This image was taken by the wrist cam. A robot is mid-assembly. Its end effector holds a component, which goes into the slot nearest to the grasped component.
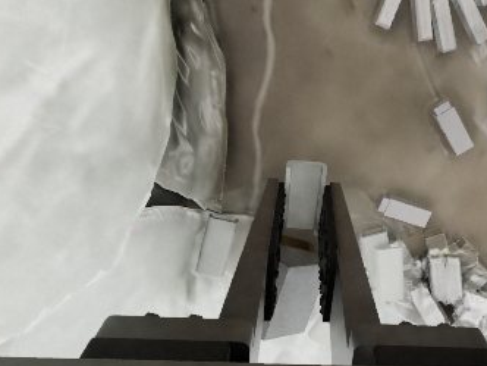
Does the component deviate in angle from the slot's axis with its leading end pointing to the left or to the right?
right
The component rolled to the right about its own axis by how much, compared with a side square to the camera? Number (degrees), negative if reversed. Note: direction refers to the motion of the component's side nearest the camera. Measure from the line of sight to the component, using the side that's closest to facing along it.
2.0
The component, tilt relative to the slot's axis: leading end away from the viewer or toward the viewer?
away
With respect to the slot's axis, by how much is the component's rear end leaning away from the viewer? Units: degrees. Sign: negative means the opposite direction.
-17.0
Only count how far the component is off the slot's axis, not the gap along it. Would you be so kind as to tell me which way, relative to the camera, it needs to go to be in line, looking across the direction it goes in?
Toward the camera
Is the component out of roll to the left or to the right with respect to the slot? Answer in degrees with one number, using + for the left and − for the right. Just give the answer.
-0.4
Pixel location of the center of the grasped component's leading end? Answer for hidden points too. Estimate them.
(300, 230)
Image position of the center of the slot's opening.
(289, 241)
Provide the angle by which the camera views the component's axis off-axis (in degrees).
46.5
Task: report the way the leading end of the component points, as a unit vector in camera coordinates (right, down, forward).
[-0.15, 0.81, 0.57]
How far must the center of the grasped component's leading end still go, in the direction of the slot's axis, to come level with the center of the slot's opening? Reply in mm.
4.7 mm
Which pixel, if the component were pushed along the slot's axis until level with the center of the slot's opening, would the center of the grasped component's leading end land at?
(296, 240)
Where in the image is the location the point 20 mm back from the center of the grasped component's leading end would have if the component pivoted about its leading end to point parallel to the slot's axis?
(315, 185)
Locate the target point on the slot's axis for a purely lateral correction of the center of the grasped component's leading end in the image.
(293, 231)
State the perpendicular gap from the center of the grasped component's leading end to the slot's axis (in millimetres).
3.6
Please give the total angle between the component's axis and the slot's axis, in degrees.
19.4
